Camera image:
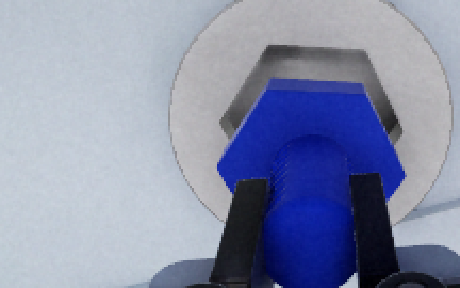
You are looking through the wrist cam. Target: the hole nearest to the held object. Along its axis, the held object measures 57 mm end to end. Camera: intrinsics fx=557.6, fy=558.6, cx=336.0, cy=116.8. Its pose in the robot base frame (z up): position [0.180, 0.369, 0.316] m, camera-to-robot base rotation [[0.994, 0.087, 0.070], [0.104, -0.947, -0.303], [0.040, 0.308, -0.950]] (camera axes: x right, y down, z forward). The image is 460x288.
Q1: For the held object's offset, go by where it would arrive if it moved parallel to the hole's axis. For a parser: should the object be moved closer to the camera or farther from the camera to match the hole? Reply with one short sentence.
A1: It should be moved closer to the camera.
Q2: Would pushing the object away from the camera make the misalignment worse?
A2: Yes
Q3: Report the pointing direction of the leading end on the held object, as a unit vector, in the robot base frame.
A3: [0.00, -0.01, -1.00]
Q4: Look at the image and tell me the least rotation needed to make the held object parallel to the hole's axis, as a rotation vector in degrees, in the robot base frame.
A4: [1, 0, 0]
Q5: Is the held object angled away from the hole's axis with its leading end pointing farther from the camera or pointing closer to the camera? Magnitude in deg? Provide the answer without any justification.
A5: farther, 1°
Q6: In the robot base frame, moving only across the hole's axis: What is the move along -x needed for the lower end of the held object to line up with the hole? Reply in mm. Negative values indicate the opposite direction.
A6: 0.4
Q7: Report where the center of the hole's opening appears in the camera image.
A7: (312, 127)
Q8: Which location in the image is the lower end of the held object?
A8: (312, 154)
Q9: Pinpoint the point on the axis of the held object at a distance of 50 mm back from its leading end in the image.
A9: (312, 240)
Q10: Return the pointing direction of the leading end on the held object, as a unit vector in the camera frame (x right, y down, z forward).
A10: [-0.04, -0.30, 0.95]
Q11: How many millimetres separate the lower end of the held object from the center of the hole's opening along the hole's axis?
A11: 11.3 mm
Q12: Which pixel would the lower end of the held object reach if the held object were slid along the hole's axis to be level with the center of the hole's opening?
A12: (312, 141)
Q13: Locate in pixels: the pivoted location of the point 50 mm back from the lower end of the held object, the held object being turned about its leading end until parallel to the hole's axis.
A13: (312, 242)
